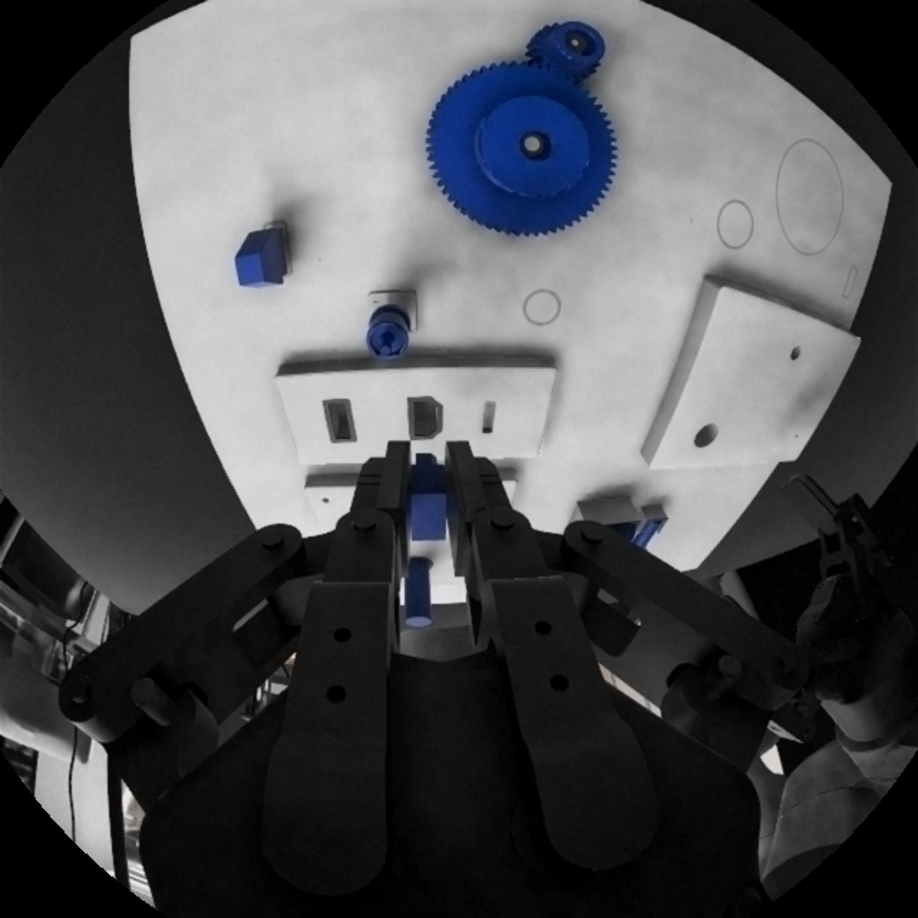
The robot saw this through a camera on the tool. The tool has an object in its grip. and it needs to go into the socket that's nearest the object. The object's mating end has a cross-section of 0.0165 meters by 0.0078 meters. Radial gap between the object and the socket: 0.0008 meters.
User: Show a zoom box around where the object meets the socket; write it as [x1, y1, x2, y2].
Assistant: [330, 340, 560, 570]
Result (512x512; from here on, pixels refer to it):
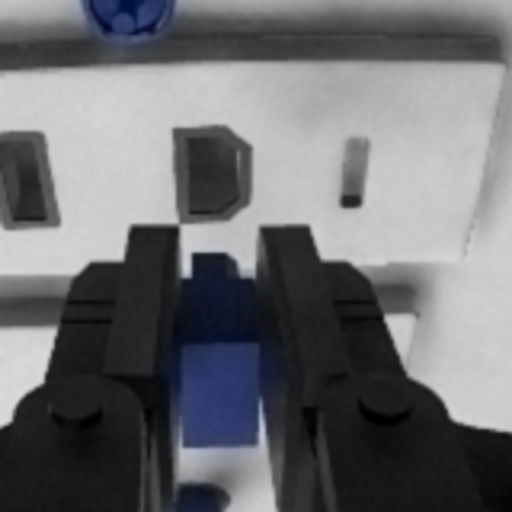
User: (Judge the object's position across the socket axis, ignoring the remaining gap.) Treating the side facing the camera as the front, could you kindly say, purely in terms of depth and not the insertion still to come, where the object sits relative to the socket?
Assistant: Behind it
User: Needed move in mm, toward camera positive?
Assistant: 4 mm
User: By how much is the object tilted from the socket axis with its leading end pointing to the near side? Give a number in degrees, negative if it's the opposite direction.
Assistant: -8.1
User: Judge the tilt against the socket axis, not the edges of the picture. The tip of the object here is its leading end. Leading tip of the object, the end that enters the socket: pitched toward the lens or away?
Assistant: Away
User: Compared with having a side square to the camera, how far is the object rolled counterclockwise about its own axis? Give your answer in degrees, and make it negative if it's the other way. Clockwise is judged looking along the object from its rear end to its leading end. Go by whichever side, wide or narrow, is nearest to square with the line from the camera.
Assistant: -2.7
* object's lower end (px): (214, 292)
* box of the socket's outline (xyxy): [188, 138, 237, 214]
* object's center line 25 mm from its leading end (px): (219, 395)
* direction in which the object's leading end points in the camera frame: [-0.10, -0.57, 0.81]
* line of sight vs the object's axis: 36.7 degrees
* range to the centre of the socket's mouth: 16.0 cm
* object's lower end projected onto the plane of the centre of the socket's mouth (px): (211, 192)
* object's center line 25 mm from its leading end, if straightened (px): (218, 411)
